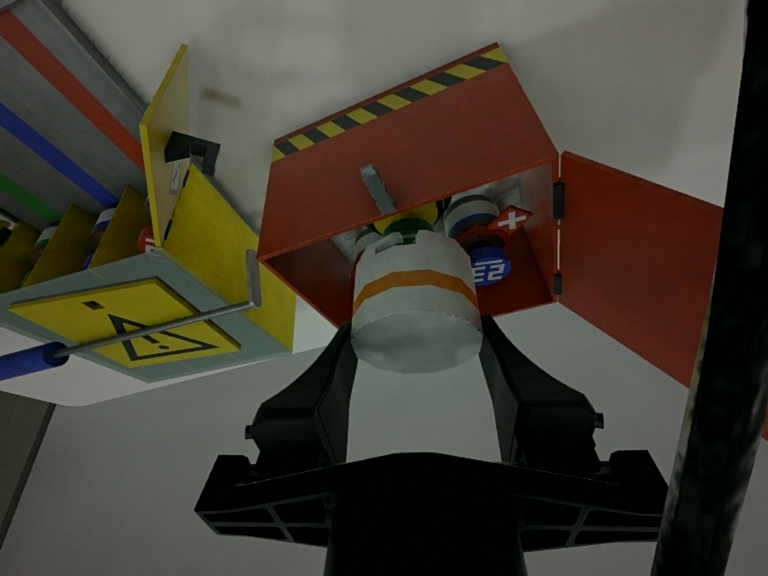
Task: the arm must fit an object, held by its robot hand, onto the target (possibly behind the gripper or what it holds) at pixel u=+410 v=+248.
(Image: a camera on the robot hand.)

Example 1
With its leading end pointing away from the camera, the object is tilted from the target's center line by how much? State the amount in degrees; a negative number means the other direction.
4

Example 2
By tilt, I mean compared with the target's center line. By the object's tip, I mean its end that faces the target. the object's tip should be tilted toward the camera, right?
yes
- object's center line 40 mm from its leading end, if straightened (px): [422, 334]
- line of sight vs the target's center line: 50°

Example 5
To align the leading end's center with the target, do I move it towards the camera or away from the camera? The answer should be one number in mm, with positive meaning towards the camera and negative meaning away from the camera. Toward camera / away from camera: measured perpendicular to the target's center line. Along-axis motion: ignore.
-5

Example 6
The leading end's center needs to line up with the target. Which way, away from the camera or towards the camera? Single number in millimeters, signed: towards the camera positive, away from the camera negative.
-5
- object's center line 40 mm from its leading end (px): [415, 332]
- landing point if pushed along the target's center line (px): [408, 243]
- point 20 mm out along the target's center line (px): [414, 275]
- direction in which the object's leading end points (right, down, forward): [0.01, -0.80, 0.61]
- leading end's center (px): [413, 270]
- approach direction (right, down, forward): [-0.07, -0.83, 0.56]
